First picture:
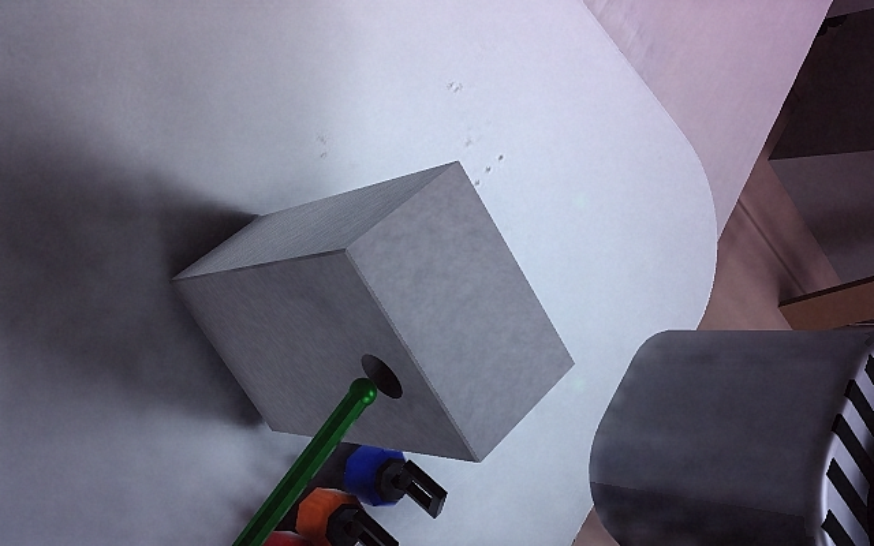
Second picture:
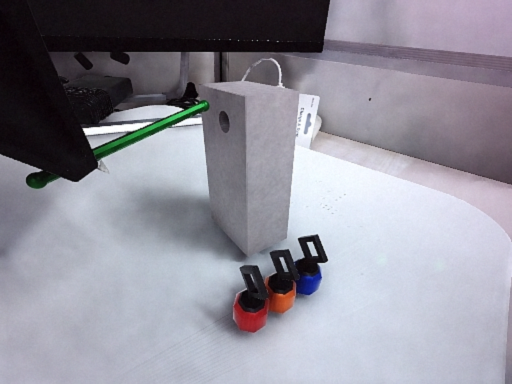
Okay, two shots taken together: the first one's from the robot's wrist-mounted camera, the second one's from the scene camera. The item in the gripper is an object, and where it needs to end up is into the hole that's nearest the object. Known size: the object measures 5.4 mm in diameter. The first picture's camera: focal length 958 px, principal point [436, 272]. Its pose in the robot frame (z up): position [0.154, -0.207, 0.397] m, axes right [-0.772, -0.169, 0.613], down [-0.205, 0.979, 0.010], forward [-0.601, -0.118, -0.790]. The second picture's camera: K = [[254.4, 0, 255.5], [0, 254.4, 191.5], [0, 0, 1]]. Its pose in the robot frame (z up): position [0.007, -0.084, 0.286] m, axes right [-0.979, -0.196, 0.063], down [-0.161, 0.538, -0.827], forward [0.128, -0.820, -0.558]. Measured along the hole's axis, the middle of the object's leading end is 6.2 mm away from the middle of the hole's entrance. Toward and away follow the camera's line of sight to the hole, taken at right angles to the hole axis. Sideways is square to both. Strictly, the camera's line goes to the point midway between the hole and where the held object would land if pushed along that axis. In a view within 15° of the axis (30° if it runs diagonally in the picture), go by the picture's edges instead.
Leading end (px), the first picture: [371, 380]
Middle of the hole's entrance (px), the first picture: [381, 376]
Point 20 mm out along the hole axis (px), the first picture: [307, 442]
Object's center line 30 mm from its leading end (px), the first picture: [269, 516]
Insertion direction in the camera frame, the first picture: [0.66, -0.56, 0.50]
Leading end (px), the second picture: [208, 104]
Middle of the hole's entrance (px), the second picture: [224, 121]
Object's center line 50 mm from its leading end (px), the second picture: [111, 147]
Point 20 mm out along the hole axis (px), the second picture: [186, 127]
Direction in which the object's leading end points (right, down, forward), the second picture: [0.62, -0.53, 0.58]
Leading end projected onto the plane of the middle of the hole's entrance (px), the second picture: [219, 102]
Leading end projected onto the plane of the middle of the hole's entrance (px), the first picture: [394, 360]
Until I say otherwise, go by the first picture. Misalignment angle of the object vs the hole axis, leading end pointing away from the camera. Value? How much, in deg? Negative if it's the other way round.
-15.6
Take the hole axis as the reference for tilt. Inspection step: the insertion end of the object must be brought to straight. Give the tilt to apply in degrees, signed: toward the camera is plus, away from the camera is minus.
-15.6°
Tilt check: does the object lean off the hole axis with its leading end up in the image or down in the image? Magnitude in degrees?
Up, 11.1°
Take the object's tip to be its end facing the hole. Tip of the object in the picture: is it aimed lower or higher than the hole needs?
higher
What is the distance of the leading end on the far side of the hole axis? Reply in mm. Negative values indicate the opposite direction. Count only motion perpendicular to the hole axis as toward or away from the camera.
-10
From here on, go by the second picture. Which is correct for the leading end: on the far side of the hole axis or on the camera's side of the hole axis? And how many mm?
Far side, 2 mm
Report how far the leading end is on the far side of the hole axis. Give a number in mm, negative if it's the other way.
2
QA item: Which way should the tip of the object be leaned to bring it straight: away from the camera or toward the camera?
The tip should be leaned 13.4° toward the camera.
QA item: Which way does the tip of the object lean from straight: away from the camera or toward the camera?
The tip leans 13.4° away from the camera.
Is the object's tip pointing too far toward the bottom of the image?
No
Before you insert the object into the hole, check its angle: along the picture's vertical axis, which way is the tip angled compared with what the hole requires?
Up
